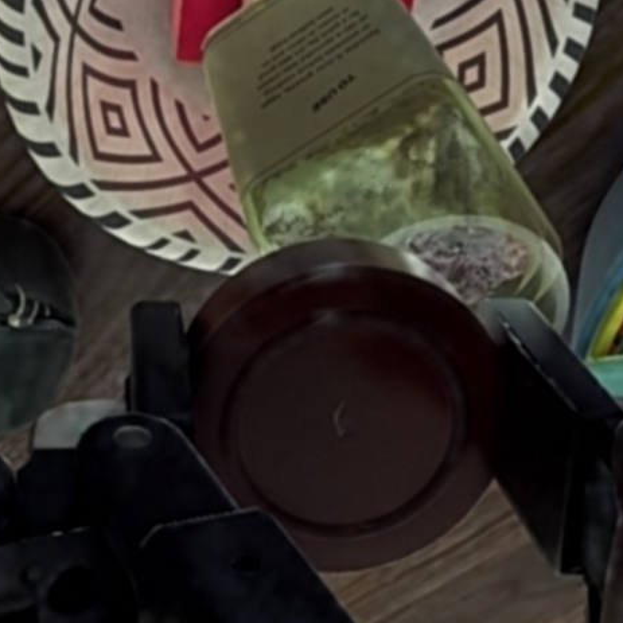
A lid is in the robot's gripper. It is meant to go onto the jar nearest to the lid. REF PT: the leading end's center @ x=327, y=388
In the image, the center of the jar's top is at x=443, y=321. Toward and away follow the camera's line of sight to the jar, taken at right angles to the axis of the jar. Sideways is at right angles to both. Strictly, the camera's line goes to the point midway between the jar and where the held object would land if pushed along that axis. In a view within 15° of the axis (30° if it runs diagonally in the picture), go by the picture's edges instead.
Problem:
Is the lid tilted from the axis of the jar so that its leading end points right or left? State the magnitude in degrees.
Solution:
4.0° left
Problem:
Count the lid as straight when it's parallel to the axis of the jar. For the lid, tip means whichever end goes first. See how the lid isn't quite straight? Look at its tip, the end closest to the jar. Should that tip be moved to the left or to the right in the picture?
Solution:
Right
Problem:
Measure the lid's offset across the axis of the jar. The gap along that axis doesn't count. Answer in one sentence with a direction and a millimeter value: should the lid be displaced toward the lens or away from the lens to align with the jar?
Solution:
It should be displaced 9 mm away from the lens.
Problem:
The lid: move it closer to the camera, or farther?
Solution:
Farther
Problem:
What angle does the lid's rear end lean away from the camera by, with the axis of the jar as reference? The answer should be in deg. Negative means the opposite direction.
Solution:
-12.9
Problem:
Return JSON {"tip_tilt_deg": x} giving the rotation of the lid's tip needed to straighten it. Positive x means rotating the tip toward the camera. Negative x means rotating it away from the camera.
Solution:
{"tip_tilt_deg": 12.9}
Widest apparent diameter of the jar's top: 255 px
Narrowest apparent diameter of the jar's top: 192 px
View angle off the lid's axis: 27.9°
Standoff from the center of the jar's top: 16 mm
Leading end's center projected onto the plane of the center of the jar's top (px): x=307, y=323
